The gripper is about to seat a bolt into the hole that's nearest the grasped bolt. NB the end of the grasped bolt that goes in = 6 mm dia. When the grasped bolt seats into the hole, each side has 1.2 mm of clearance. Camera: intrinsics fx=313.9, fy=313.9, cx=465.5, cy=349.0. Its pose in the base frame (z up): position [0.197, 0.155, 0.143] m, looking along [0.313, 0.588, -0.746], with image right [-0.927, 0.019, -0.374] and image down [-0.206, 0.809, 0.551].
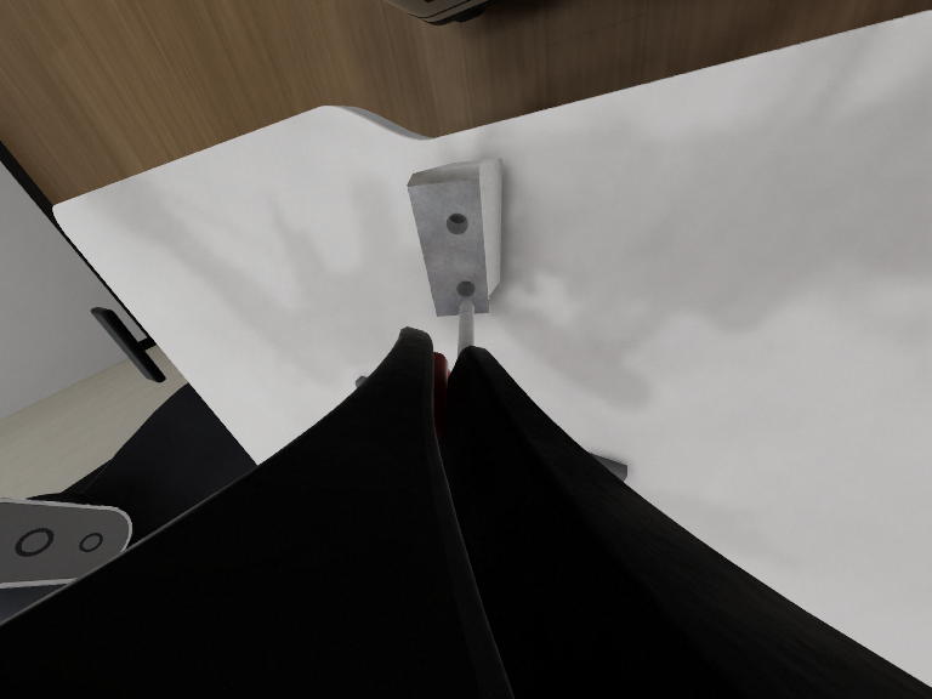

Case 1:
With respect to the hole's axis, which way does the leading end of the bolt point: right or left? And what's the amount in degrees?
0 deg
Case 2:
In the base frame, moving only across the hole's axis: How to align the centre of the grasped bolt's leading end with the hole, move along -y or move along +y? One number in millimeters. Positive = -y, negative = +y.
-1.9
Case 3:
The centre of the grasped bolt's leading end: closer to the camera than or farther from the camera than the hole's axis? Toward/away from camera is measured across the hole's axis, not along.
closer
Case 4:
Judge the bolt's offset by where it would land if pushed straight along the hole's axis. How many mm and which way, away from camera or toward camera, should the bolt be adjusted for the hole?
2.0 mm away from the camera.
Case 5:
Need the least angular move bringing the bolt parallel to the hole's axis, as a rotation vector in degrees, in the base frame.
[5, 0, 2]
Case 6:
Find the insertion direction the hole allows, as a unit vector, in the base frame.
[0.35, -0.16, -0.93]
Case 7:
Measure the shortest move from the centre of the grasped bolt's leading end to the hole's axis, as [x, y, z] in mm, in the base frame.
[0.9, 1.9, 0.0]
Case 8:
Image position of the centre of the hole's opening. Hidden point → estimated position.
(465, 289)
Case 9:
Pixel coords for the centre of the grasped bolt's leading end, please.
(467, 301)
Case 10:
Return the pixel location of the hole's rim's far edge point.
(465, 296)
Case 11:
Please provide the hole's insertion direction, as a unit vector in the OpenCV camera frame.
[0.02, -0.71, 0.71]
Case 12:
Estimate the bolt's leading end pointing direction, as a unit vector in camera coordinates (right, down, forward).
[0.02, -0.77, 0.64]
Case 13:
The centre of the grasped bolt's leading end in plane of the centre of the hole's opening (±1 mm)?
no
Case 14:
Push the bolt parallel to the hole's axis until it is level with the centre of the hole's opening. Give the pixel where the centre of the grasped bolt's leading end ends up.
(467, 285)
